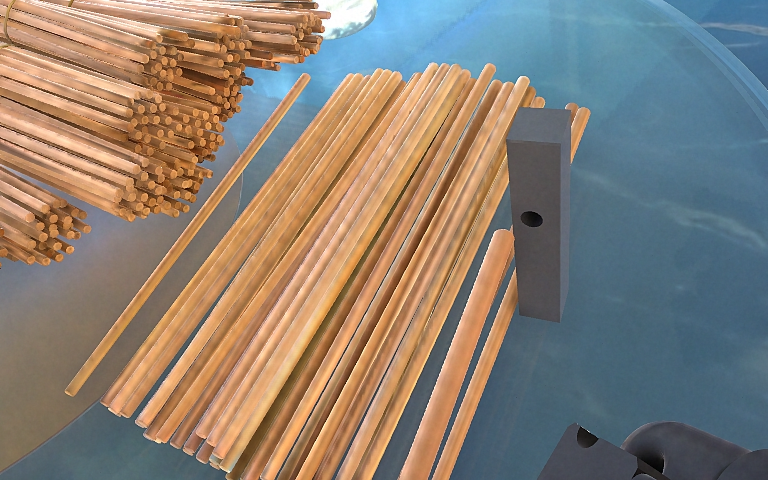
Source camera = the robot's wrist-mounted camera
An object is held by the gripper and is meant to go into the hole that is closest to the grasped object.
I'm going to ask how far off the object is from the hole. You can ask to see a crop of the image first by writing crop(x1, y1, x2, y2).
crop(450, 160, 610, 320)
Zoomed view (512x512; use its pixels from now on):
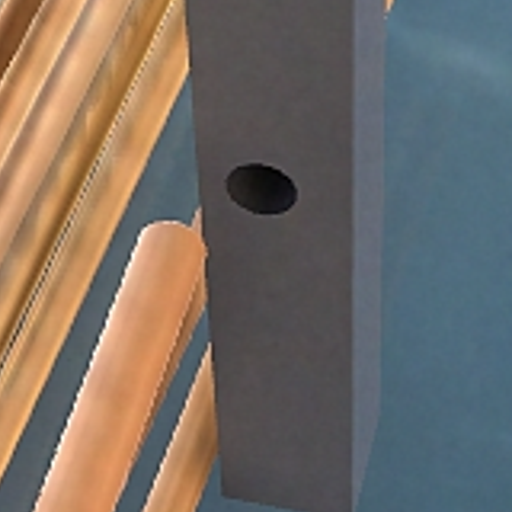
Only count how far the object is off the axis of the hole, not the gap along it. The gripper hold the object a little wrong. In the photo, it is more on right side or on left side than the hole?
Left side
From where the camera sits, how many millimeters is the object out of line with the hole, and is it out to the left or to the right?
7 mm, to the left
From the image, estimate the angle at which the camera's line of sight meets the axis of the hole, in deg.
47
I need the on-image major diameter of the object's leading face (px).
69
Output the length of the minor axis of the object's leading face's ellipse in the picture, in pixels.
45
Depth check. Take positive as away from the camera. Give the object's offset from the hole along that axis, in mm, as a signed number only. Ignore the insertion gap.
-3
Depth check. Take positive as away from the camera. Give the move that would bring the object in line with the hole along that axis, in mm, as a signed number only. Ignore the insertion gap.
+3
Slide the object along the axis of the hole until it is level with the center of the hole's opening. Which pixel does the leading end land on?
[205, 155]
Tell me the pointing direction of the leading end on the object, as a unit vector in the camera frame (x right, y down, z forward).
[0.38, -0.71, 0.59]
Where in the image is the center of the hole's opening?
[261, 189]
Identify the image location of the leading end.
[174, 242]
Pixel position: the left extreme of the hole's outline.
[225, 178]
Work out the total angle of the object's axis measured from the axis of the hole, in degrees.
1
